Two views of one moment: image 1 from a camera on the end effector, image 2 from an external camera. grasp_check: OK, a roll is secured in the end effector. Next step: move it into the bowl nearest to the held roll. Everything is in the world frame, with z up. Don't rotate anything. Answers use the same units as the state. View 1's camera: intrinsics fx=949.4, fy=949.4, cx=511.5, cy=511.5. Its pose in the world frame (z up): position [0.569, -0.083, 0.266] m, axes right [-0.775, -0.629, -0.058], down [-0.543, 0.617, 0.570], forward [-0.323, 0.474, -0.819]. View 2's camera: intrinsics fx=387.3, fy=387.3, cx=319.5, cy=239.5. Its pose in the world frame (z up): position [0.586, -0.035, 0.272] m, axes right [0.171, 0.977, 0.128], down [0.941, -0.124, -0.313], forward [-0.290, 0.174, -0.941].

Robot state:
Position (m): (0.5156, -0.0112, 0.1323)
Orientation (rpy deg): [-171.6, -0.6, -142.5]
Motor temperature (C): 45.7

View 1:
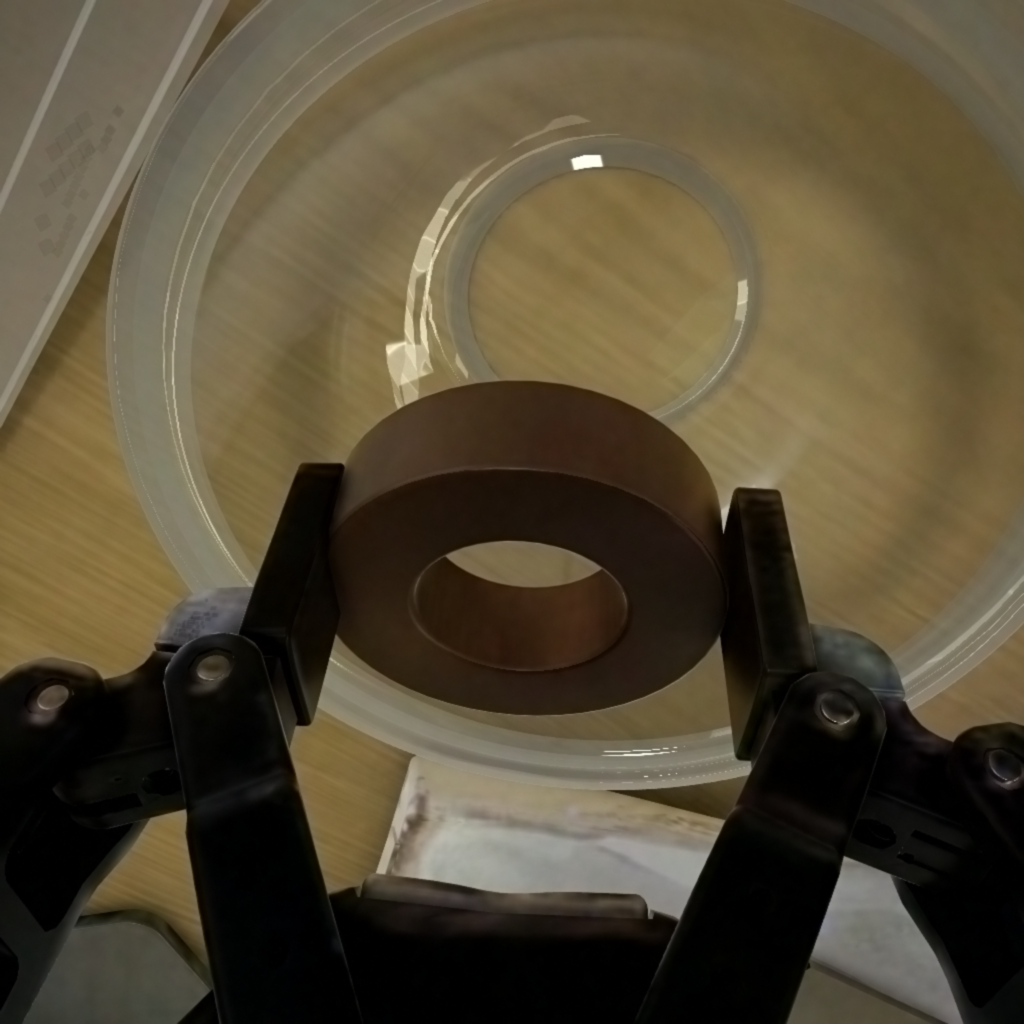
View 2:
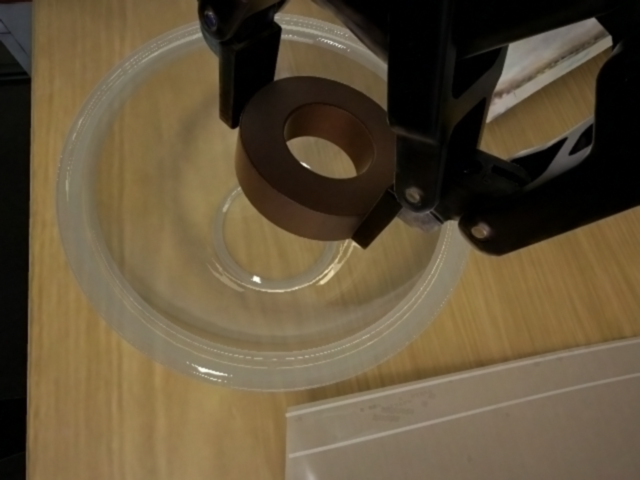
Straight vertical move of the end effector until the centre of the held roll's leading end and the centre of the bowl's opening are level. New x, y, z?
(0.5156, -0.0112, 0.1223)
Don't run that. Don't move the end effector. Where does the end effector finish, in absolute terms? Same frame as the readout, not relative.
(0.5156, -0.0112, 0.1323)
